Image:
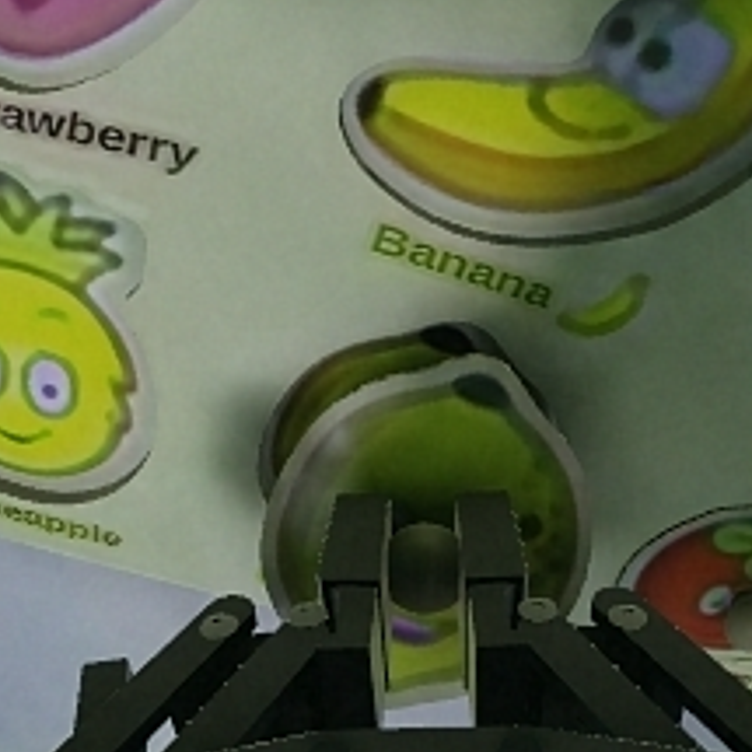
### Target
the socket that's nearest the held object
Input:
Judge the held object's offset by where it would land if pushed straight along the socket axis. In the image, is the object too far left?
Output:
No

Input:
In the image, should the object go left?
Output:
Yes

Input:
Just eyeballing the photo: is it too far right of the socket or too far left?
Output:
It's too far right.

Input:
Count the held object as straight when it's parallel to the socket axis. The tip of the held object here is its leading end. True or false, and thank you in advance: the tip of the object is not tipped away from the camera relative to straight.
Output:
False

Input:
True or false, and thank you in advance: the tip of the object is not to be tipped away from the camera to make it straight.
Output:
True
